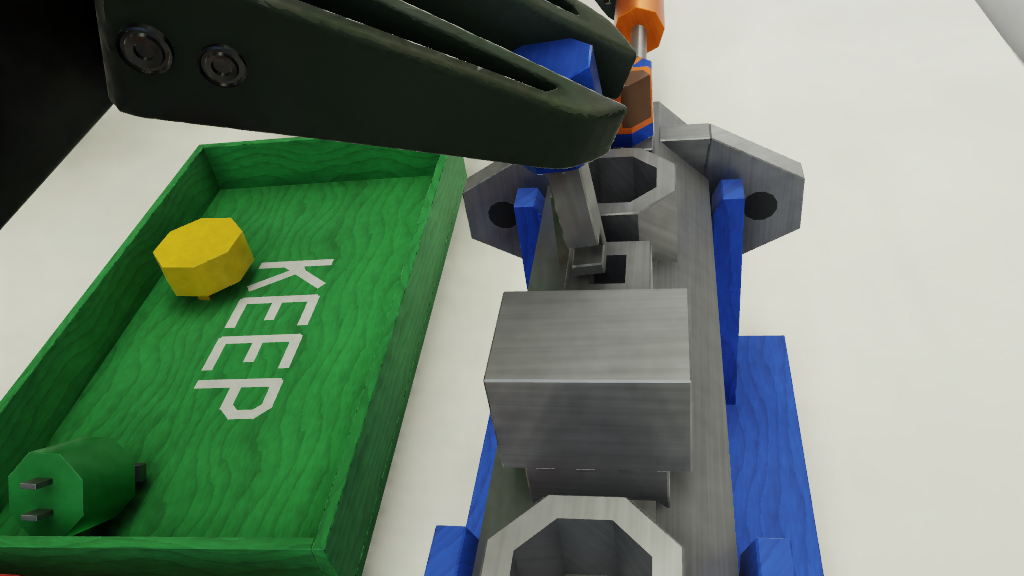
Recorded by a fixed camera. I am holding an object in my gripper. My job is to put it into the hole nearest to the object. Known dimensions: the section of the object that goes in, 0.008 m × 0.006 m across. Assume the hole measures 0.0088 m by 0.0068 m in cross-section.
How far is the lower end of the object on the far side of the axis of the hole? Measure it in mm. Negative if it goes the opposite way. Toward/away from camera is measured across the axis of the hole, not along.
1

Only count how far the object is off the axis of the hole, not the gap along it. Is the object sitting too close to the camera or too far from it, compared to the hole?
Too far
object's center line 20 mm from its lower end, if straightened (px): (582, 170)

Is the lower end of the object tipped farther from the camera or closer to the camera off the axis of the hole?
farther

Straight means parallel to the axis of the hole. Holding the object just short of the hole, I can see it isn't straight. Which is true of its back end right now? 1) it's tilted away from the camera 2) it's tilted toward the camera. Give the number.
2
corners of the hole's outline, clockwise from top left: (591, 255), (626, 254), (625, 283), (588, 284)
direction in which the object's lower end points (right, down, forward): [0.25, 0.72, 0.65]
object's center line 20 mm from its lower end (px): (569, 176)

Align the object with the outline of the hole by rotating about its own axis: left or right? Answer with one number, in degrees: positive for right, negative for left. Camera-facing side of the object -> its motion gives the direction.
0

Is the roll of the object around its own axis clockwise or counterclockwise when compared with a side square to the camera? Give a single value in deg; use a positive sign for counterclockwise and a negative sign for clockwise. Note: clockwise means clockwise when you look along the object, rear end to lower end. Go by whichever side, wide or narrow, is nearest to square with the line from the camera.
-13
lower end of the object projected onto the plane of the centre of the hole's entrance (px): (591, 266)

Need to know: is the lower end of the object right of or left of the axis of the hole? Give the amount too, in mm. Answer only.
3 mm left

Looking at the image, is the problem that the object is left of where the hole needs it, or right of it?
It's left of it.
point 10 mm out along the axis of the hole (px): (604, 226)

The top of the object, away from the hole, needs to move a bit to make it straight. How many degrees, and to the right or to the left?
6° to the right

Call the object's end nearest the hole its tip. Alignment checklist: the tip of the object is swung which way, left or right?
right
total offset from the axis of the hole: 3 mm
